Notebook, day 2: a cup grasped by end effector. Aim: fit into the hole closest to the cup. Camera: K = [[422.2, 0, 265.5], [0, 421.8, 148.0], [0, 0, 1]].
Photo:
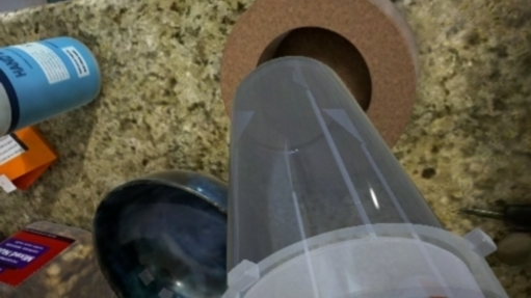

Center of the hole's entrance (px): (309, 88)
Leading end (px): (288, 107)
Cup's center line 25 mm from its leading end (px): (295, 130)
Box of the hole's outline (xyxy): [253, 26, 371, 145]
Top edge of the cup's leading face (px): (292, 54)
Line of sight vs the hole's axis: 20.5°
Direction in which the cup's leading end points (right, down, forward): [-0.13, -0.63, 0.77]
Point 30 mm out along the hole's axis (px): (297, 101)
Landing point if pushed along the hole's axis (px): (299, 96)
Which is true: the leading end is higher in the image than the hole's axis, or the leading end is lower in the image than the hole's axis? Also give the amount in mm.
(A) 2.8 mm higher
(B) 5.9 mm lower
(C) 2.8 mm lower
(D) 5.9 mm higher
B
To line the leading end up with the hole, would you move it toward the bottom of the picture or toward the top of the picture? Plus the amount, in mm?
5.9 mm up
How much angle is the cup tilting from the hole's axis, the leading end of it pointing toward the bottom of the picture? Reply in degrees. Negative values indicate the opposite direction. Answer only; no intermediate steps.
-16.1
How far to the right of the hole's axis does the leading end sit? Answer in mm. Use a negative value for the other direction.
-7.2
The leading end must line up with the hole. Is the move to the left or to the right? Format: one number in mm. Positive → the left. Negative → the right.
-7.2
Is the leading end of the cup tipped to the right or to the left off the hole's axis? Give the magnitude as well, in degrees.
26.5° left
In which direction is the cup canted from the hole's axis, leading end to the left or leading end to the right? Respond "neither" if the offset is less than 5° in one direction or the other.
Left
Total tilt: 31.8°
